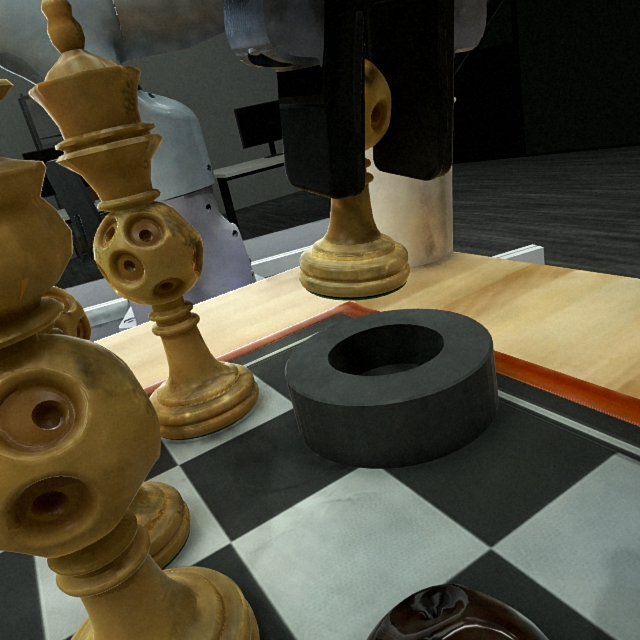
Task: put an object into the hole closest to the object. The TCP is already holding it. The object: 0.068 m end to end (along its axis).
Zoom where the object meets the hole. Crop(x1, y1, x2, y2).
crop(190, 150, 520, 480)
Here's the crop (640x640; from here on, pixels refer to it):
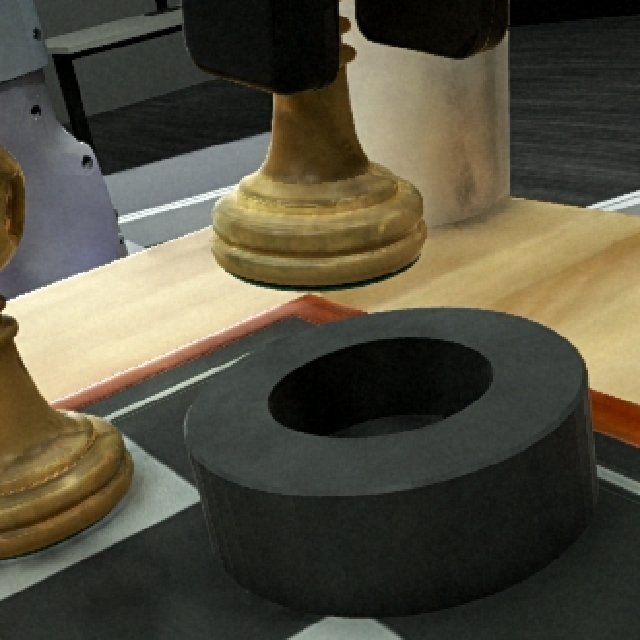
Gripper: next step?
Tilt the object's back end 8° left and 4° away from the camera, pivoting on its bottom. Move the object 5.0 mm right and 1.9 mm away from the camera. Then push it straight in.
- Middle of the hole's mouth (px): [378, 384]
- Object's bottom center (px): [317, 252]
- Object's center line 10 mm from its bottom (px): [314, 182]
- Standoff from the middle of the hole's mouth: 22.2 mm
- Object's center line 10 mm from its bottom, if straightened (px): [304, 182]
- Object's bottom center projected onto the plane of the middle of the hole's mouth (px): [345, 396]
